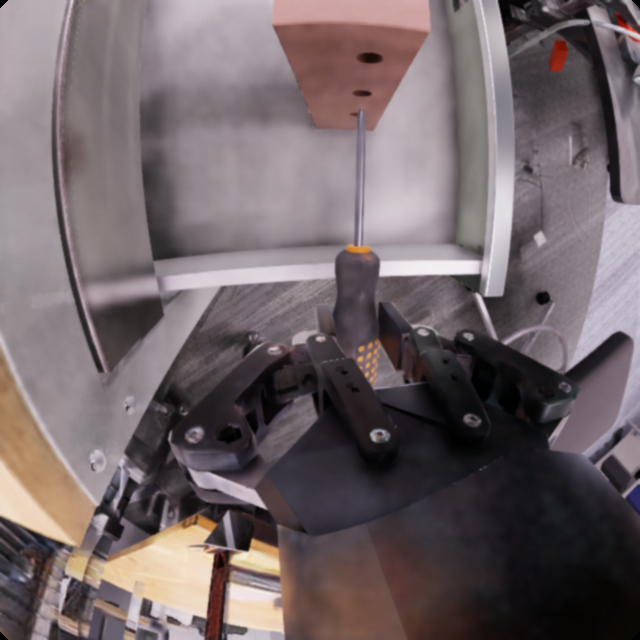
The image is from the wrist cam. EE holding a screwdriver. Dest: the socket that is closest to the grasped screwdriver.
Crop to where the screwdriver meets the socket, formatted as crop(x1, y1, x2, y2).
crop(310, 70, 410, 170)
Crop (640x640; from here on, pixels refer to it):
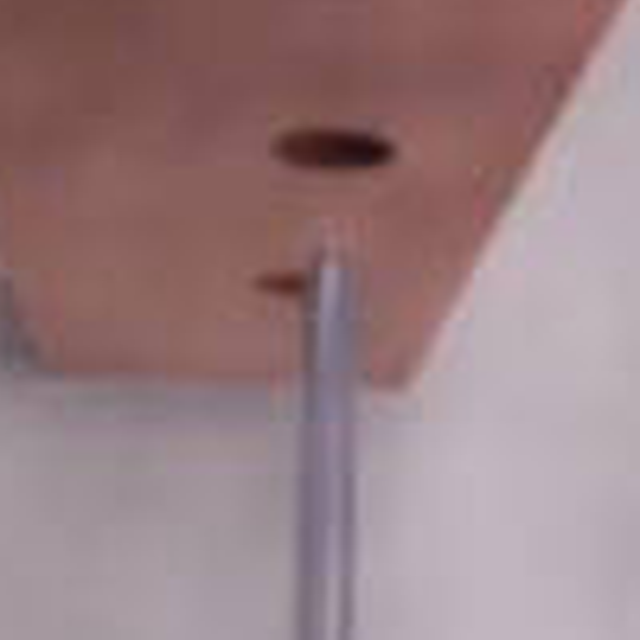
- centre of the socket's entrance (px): [332, 150]
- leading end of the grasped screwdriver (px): [326, 250]
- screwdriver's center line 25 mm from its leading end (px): [322, 560]
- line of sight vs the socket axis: 71°
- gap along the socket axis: 7.6 mm
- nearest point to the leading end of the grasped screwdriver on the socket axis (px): [331, 241]
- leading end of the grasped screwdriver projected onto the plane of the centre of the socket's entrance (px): [328, 162]
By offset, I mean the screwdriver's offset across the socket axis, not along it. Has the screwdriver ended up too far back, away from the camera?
Yes
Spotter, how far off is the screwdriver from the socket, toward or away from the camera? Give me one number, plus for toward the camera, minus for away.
-2.9 mm
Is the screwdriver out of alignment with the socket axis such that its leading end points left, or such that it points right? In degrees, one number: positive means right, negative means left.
-1
